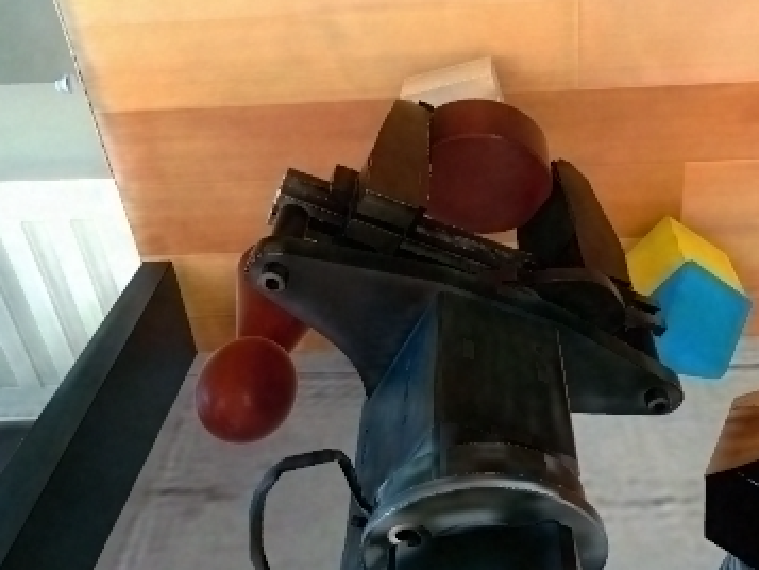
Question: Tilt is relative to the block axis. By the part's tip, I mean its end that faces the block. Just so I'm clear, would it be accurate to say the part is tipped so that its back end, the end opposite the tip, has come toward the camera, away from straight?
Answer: No
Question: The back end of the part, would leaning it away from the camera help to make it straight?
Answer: No
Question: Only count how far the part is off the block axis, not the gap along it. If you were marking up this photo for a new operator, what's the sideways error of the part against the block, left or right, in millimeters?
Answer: Right, 6.5 mm
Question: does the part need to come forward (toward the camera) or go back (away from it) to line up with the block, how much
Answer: back, 2.2 mm
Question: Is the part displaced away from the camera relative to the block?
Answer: No
